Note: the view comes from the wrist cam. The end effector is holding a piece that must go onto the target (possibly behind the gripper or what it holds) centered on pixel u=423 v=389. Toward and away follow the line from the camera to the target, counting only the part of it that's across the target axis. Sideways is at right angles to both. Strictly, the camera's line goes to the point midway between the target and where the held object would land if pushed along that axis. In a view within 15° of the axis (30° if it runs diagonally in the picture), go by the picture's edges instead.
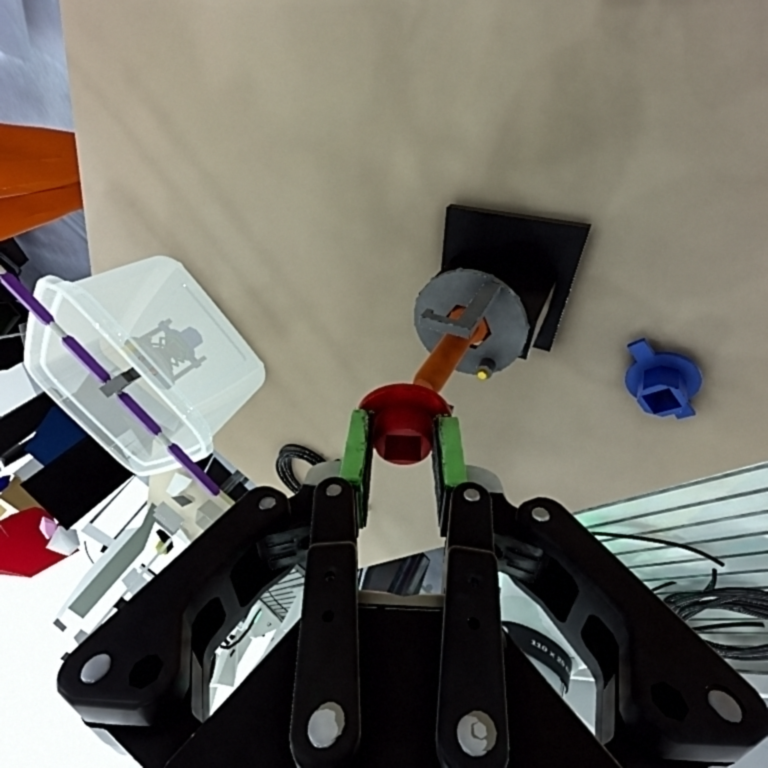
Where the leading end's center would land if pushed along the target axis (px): (423, 389)
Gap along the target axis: 20.7 mm
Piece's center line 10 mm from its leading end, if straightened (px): (392, 434)

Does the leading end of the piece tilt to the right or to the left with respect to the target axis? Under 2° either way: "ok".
Left
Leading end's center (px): (403, 418)
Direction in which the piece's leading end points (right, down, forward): [0.06, -0.65, 0.76]

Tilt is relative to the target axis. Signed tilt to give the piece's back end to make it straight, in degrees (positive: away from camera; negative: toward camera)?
+10°

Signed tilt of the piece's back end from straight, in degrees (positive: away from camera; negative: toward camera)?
-10°
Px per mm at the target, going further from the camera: 1.5
